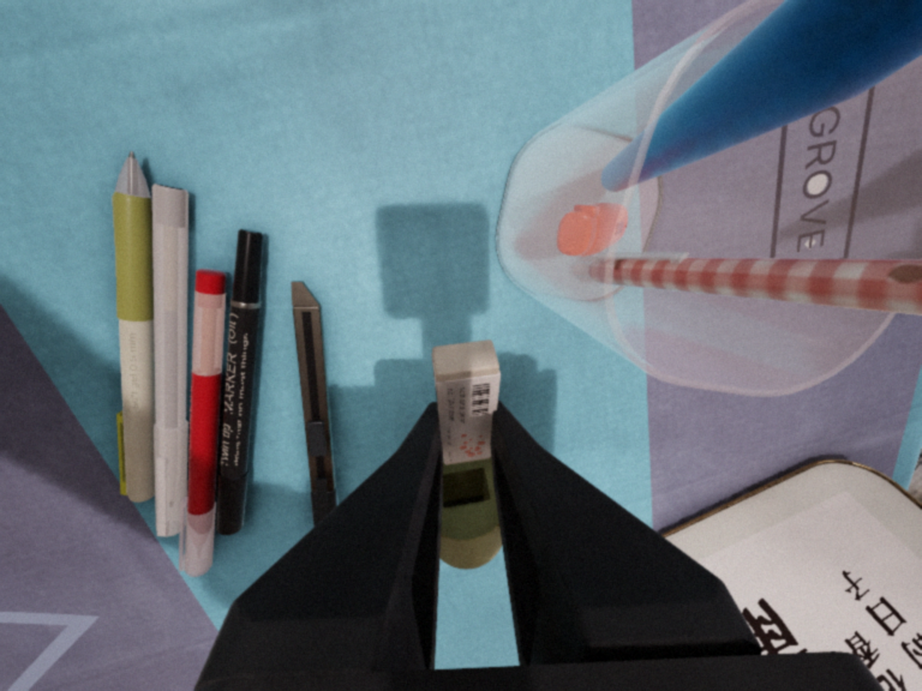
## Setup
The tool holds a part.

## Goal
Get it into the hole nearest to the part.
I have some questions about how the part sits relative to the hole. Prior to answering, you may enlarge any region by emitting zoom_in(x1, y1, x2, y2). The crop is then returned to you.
zoom_in(360, 380, 570, 590)
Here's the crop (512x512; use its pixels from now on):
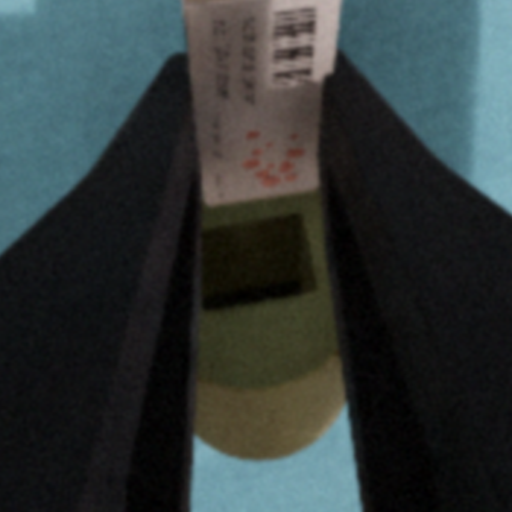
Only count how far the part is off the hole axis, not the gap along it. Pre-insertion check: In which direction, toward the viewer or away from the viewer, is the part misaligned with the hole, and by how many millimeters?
Away from the viewer, 2.6 mm
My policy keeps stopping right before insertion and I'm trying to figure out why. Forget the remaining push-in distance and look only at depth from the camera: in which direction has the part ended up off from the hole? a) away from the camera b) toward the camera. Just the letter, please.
a
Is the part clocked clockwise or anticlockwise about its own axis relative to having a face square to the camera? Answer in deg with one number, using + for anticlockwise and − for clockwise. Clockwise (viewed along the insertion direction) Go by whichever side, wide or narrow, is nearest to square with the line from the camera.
9
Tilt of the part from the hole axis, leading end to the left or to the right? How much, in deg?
Left, 1 degree
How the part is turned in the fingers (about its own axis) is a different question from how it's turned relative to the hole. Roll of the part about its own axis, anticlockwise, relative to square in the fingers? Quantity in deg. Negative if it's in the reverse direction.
7
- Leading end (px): [257, 169]
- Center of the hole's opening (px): [251, 260]
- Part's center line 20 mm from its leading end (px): [256, 97]
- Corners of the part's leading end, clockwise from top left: [199, 148], [304, 132], [317, 192], [207, 209]
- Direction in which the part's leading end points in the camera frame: [0.01, 0.66, 0.75]
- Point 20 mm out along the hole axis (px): [247, 208]
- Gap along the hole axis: 26.8 mm
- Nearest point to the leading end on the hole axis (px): [245, 188]
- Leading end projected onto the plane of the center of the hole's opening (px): [261, 244]
